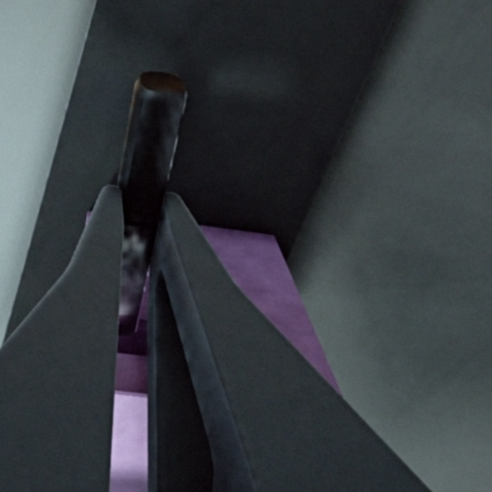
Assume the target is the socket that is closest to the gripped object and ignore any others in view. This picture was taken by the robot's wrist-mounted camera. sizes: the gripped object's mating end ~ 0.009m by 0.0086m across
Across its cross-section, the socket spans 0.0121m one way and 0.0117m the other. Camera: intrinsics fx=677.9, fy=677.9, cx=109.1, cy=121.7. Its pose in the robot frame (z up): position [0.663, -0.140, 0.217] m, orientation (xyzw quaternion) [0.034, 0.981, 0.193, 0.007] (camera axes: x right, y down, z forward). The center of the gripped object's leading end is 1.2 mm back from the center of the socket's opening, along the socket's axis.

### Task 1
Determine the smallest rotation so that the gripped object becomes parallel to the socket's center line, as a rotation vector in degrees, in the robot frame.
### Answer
[8, -2, -1]

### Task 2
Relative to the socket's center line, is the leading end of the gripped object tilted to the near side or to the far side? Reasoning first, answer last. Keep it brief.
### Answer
If it were straight, the gripped object would be seen about 52° from end-on
It's seen about 43° from end-on
Its back end leans 52 - 43 = 9° to the near side, so its leading end points to the far side
Final answer: far side

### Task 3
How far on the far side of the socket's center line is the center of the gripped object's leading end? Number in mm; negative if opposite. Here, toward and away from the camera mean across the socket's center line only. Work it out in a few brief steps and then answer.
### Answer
Leading end at [115, 323], socket at [130, 335]
Gap along the axis ≈ 1.2 mm
Pushed straight in, it lands at [114, 327]
Its miss has a component of 4.5 px to the far side
Scale that way ≈ 2.96 px/mm
Offset = 4.5 / 2.96 = 1.5 mm
Final answer: 1.5

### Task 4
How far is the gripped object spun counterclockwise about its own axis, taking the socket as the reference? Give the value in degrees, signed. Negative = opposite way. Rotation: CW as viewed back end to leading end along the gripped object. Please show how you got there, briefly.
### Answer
Across its leading end, its midline runs from [96, 322] to [134, 323]
Matched to the socket, that would run from [96, 321] to [134, 325]
So it's rolled about 6° counterclockwise
Final answer: 6

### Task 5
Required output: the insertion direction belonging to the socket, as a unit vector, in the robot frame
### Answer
[0.21, 0.98, 0.00]

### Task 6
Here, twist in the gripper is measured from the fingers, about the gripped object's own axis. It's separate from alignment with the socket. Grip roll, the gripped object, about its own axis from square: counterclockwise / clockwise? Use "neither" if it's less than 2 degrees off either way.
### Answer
counterclockwise

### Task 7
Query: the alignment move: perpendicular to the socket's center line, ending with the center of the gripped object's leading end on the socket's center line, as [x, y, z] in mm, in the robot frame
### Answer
[-3.3, 0.7, 2.0]

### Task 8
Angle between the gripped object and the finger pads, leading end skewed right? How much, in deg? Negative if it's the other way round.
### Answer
0

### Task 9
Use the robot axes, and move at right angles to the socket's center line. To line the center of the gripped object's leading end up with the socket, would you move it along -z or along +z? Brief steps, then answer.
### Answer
Move right ≈ 3.6 mm, along [-0.97, 0.21, 0.14]
Move to the far side ≈ -1.5 mm, along [-0.14, 0.03, -0.99]
z: 3.6 × 0.14 + -1.5 × -0.99 = 2.0 mm
Final answer: +z

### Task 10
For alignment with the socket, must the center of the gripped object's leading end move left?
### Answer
no

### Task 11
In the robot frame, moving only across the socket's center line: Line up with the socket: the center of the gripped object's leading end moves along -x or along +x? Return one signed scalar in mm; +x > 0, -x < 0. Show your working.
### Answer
Move right ≈ 3.6 mm, along [-0.97, 0.21, 0.14]
Move to the far side ≈ -1.5 mm, along [-0.14, 0.03, -0.99]
x: 3.6 × -0.97 + -1.5 × -0.14 = -3.3 mm
Final answer: -3.3
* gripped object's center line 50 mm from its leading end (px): [152, 133]
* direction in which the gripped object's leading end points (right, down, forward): [-0.13, 0.85, 0.51]
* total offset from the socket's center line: 3.9 mm
